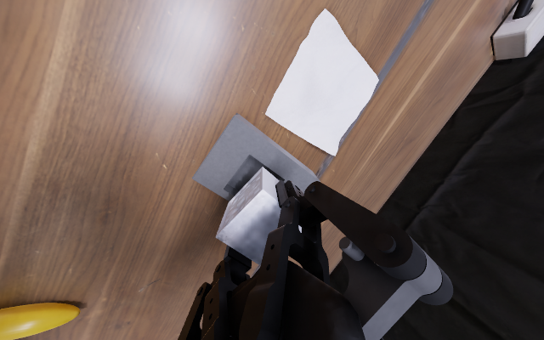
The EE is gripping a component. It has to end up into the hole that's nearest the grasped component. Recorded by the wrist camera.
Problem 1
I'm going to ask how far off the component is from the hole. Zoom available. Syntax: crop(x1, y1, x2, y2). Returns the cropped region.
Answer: crop(210, 110, 350, 250)
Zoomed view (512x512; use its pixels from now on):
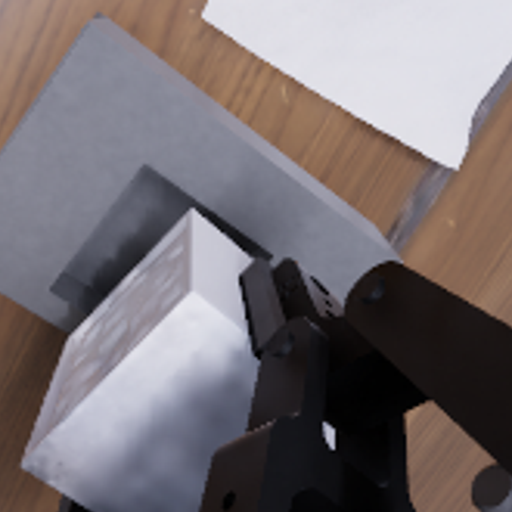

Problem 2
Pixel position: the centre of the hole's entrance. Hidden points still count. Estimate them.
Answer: [161, 273]

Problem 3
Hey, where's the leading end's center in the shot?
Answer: [195, 329]

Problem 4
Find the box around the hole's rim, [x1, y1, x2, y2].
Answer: [48, 162, 274, 369]

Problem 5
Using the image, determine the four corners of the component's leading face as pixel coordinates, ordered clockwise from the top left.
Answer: [191, 206], [323, 318], [199, 434], [66, 339]

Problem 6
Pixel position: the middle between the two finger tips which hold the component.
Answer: [195, 374]

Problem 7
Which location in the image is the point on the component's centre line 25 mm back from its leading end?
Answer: [196, 379]

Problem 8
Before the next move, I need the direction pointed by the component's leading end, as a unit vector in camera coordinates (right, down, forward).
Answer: [-0.06, -0.33, 0.94]

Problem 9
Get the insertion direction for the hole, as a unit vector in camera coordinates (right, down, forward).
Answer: [-0.05, -0.35, 0.94]

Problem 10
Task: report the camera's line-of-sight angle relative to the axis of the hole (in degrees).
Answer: 26

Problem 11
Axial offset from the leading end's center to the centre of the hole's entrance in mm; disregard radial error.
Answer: 31 mm

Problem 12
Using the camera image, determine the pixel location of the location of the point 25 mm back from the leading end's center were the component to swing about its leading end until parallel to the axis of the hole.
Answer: [195, 381]

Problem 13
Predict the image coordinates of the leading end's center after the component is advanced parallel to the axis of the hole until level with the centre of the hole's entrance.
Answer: [196, 281]

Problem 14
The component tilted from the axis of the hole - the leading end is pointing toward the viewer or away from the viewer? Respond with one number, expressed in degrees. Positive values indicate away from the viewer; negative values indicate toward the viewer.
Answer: 1

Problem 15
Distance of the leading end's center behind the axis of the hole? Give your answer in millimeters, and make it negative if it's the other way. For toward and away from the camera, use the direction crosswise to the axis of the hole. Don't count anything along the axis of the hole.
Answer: 2

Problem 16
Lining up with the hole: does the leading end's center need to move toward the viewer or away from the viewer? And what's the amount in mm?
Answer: 2 mm toward

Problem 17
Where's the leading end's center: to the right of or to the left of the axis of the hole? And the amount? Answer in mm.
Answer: 12 mm right

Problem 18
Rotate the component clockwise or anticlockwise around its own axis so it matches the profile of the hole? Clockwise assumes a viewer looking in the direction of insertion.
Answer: Anticlockwise
